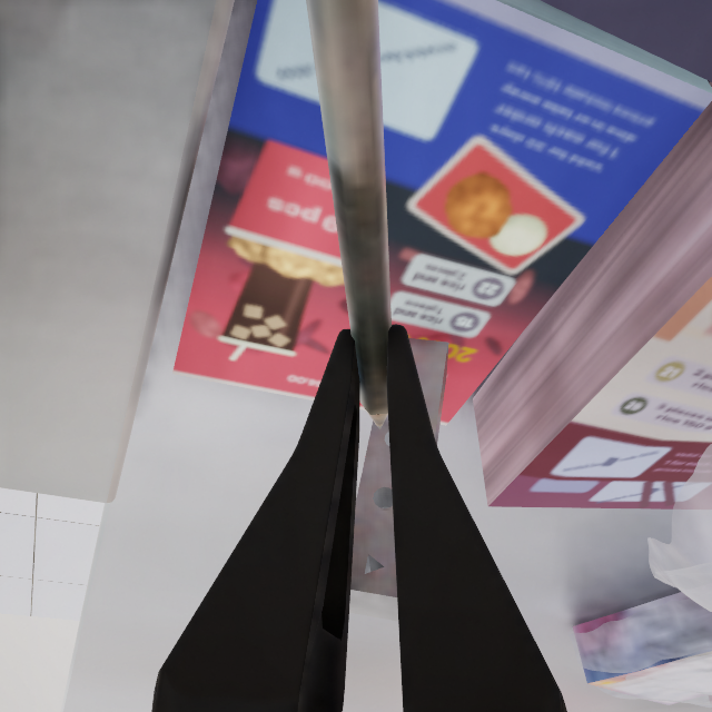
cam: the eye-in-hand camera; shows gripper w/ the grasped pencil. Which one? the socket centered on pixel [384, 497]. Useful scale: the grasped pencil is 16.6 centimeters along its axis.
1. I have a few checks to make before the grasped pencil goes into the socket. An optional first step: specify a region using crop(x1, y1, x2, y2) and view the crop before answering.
crop(280, 330, 500, 550)
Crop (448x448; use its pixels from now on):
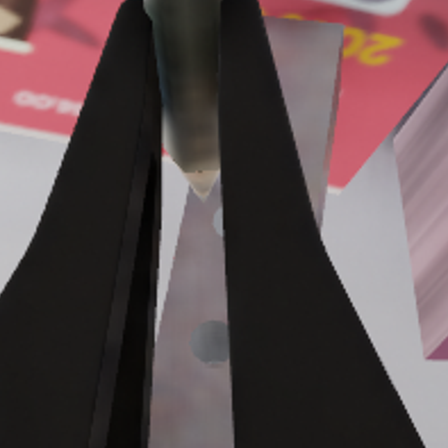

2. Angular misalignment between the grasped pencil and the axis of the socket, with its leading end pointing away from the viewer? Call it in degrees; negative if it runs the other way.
6

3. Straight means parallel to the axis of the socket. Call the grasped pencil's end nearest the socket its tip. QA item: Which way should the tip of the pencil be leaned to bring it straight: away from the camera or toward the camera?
The tip should be leaned 6° toward the camera.

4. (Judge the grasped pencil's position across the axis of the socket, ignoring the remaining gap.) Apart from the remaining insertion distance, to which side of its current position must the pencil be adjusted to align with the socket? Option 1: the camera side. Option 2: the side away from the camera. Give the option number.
1

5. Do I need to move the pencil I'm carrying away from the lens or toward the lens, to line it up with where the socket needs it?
I need to move it toward the lens.
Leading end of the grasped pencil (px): (204, 203)
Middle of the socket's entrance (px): (213, 341)
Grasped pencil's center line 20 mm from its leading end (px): (197, 127)
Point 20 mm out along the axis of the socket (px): (208, 268)
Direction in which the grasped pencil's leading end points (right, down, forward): [0.07, 0.54, 0.84]
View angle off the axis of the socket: 26 deg
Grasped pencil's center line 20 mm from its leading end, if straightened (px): (197, 112)
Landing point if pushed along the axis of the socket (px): (209, 277)
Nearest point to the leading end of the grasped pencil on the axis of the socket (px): (208, 271)
